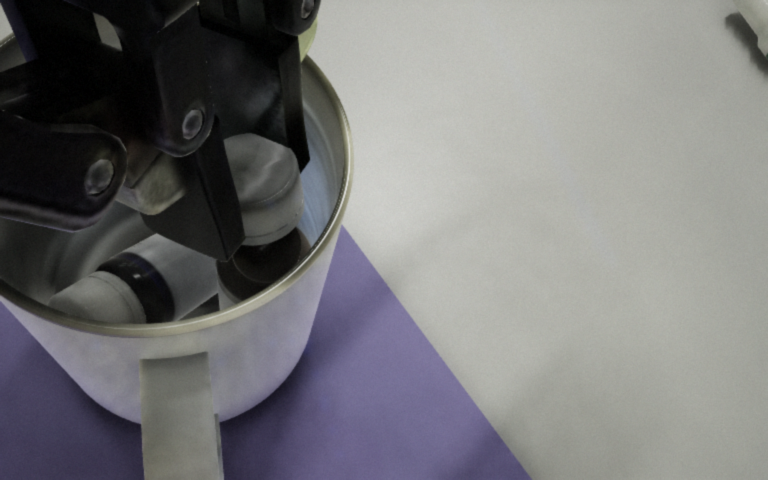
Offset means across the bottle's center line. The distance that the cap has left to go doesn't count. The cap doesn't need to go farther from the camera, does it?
No, it doesn't.
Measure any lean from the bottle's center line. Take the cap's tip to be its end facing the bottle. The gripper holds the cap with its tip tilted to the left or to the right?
The tip is tilted to the right.
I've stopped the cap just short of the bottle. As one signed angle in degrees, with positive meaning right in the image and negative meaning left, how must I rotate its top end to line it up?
10°
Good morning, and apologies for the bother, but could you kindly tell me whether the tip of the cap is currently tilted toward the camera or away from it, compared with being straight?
Toward
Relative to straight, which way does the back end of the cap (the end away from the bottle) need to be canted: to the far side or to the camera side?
Camera side
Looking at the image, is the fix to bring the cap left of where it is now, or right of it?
The fix is to bring it right.
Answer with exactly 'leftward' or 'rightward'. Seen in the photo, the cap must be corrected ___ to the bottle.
rightward
